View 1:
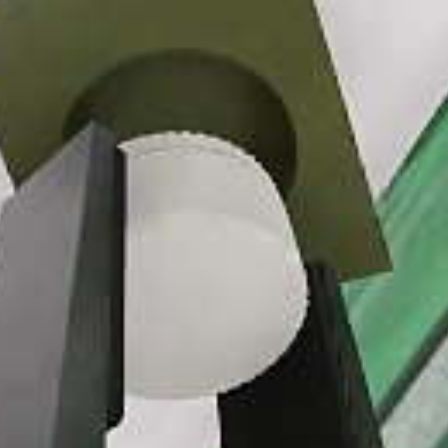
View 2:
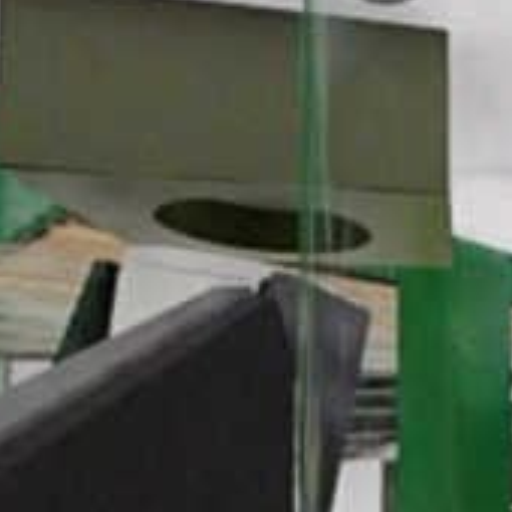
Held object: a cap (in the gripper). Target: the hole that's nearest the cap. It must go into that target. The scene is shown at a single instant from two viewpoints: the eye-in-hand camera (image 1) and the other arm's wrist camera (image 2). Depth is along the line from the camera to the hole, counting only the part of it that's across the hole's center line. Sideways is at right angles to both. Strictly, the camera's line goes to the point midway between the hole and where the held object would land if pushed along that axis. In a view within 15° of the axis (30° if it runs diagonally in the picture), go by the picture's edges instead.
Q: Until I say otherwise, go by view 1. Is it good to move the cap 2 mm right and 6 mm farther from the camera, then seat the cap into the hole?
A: No. That move goes the wrong way. Swing the cap's tail end 5 degrees left and 7 degrees closer to the camera, pivoting on its leading end. Shift the cap 2 mm right and 6 mm closer to the camera. Then push it straight in.
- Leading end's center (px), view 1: [168, 224]
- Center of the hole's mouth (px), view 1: [177, 157]
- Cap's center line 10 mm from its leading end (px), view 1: [175, 271]
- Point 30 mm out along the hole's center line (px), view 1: [186, 275]
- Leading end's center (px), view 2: [236, 270]
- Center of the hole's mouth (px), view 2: [269, 229]
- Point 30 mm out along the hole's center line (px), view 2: [267, 363]
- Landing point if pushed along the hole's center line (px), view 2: [237, 223]
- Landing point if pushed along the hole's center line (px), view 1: [166, 187]
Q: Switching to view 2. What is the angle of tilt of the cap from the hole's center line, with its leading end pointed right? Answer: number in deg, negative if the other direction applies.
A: 7
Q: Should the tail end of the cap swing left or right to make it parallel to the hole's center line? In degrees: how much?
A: 7 degrees right
